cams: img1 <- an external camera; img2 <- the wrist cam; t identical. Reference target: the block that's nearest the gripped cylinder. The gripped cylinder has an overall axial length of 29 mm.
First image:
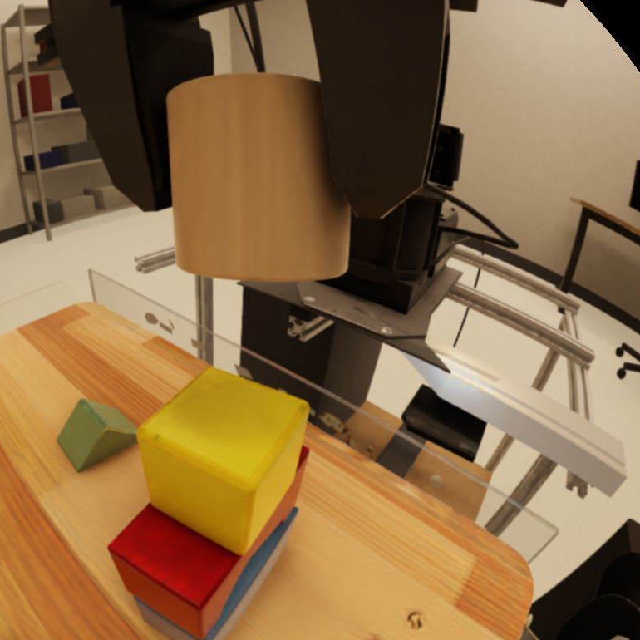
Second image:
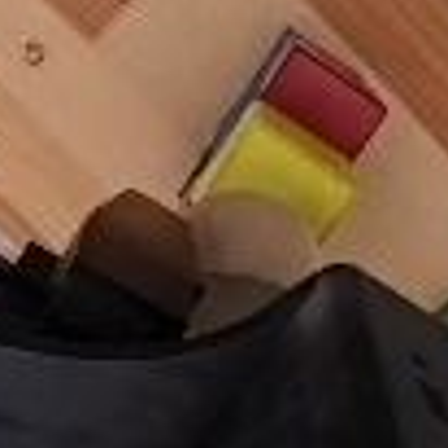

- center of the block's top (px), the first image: (227, 414)
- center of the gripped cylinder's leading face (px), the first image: (261, 264)
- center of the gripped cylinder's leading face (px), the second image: (240, 260)
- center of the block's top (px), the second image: (271, 206)
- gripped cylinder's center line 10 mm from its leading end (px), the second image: (238, 289)
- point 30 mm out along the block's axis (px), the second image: (269, 252)
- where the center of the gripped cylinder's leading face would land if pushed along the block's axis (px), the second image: (247, 208)
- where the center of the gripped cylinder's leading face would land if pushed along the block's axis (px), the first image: (251, 412)
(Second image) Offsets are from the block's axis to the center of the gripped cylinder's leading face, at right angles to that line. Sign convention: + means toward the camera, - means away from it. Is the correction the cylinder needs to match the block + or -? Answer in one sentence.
The correction is +.
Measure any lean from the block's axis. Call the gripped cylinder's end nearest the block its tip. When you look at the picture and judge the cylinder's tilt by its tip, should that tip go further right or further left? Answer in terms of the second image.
The tip should go further right.
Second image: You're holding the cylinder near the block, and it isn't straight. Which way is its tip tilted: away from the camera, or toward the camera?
toward
